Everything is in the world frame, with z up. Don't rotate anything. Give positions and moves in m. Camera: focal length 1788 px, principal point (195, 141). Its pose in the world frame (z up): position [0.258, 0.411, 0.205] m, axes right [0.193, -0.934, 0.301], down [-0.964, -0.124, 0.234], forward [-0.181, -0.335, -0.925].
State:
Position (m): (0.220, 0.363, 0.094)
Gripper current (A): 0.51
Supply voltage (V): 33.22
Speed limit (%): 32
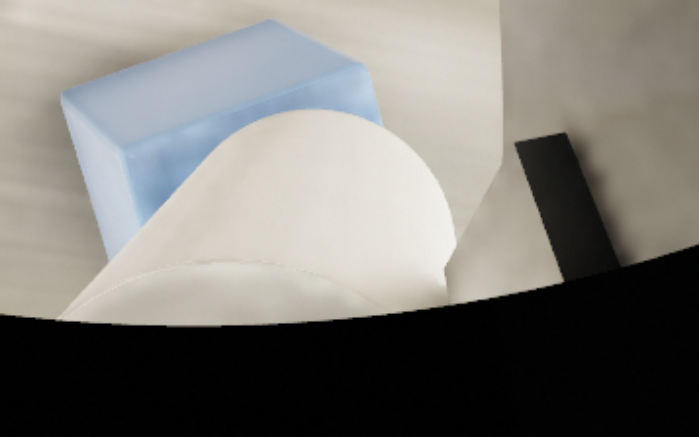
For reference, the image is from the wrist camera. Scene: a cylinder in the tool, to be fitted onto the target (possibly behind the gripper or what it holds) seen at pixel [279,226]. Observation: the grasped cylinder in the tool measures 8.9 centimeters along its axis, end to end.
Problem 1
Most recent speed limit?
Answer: 32%
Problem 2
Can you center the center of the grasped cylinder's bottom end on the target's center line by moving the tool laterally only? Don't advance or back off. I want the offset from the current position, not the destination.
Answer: (0.000, 0.000, 0.000)
